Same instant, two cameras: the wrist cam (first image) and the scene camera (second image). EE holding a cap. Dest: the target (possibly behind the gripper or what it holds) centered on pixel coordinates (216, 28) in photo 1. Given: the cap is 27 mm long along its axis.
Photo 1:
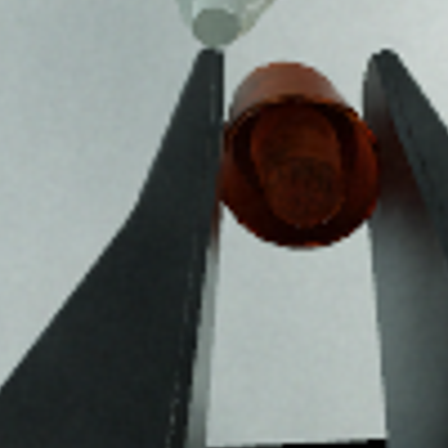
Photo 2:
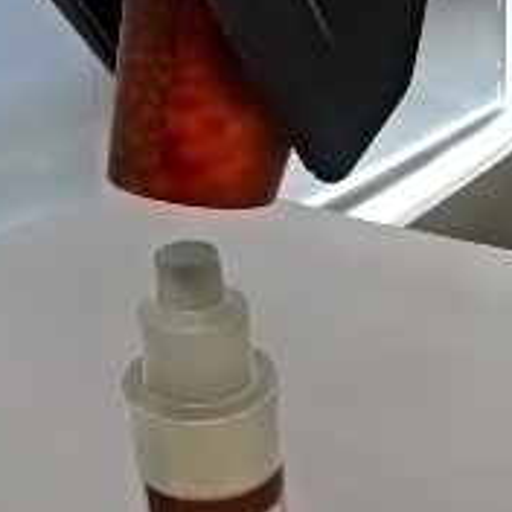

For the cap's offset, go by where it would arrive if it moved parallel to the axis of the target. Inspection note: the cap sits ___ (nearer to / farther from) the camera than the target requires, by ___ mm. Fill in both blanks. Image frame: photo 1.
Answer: Farther from, 6.4 mm
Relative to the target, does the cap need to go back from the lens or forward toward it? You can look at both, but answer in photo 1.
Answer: Forward toward the lens, 6.4 mm.
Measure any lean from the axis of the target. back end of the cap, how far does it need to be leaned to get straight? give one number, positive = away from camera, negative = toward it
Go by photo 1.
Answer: +15°
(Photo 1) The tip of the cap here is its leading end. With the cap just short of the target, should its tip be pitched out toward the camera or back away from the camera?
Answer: Out toward the camera
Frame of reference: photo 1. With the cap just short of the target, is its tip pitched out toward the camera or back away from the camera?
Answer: Back away from the camera
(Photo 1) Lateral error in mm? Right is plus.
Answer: 9.6 mm
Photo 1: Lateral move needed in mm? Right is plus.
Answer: -9.6 mm
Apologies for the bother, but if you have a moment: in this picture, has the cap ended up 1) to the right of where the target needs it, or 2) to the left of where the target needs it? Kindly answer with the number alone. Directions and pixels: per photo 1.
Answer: 1
